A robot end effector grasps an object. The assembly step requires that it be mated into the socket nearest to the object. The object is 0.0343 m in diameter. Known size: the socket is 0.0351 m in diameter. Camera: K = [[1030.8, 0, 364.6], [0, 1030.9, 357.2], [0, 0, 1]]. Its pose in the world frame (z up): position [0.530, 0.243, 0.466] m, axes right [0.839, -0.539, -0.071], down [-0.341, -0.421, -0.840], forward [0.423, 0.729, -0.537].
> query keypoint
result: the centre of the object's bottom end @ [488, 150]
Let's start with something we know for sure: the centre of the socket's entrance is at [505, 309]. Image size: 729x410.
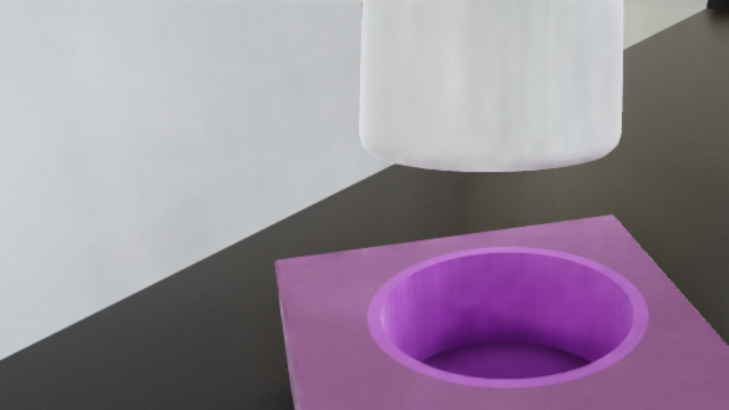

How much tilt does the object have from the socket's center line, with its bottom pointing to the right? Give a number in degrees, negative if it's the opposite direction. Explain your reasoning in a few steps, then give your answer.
Bottom at [488, 150]
10 mm back along its center line: [489, 73]
If it were straight, that would be at [487, 76]
The difference has a component of 2.0 px to the right
At about 7.78 px/mm, that's 2.0 / 7.78 = 0.3 mm
Its upper end leans asin(0.3 / 10) = 2° that way, so its bottom points to the left
Answer: -2

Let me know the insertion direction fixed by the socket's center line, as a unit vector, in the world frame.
[0.00, 0.00, -1.00]

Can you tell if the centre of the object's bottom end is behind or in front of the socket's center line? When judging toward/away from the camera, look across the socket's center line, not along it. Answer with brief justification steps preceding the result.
Bottom at [488, 150], socket at [505, 309]
Gap along the axis ≈ 21.6 mm
Pushed straight in, it lands at [489, 291]
Its miss has a component of 18.2 px away from the viewer
Scale that way ≈ 3.47 px/mm
Offset = 18.2 / 3.47 = 5.2 mm
Answer: behind

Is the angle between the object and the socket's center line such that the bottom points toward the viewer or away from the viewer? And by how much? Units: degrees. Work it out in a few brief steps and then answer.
If it were straight, the object would be seen about 68° from end-on
It's seen about 80° from end-on
Its upper end leans 80 - 68 = 12° away from the viewer, so its bottom points toward the viewer
Answer: toward, 12°

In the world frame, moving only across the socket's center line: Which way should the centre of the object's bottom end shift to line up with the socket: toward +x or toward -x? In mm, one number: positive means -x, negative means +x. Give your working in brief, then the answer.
Move to the right ≈ 2.3 mm, along [0.78, -0.63, 0.00]
Move away from the viewer ≈ -5.2 mm, along [0.63, 0.78, 0.00]
x: 2.3 × 0.78 + -5.2 × 0.63 = -1.5 mm
Answer: 1.5

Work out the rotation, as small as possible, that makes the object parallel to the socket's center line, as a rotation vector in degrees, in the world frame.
[8, -8, 0]

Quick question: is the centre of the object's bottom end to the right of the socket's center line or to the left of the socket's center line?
left

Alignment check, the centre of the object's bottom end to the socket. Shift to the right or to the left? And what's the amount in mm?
right, 2.3 mm

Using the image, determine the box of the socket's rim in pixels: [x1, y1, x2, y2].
[380, 252, 633, 379]

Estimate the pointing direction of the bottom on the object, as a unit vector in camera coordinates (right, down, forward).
[0.02, 0.93, 0.36]

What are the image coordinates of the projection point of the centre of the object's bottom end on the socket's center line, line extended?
[505, 165]
